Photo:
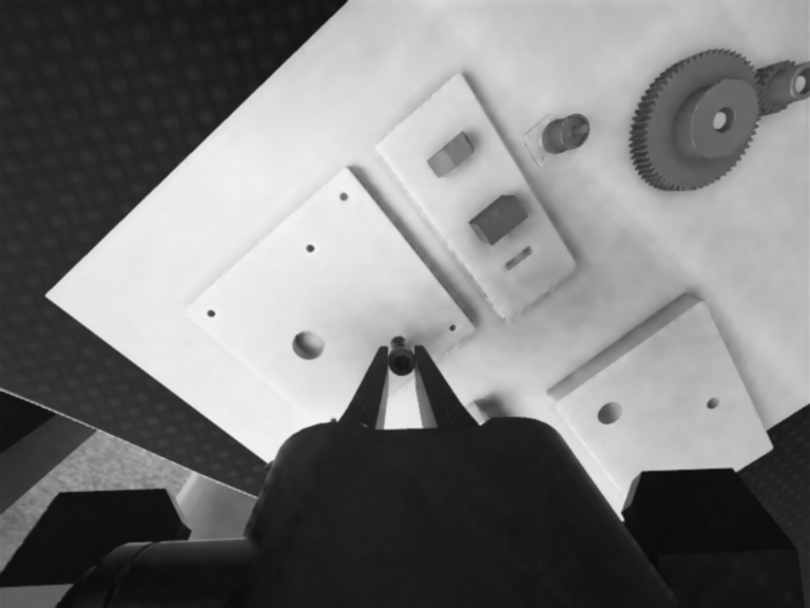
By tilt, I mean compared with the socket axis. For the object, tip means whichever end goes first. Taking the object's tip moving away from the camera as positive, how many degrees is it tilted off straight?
16°

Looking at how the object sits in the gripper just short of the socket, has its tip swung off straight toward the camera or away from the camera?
Its tip has swung 16° away from the camera.

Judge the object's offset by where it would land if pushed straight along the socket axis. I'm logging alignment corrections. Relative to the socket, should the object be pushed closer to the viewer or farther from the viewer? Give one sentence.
It should be pushed closer to the viewer.

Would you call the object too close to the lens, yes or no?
No
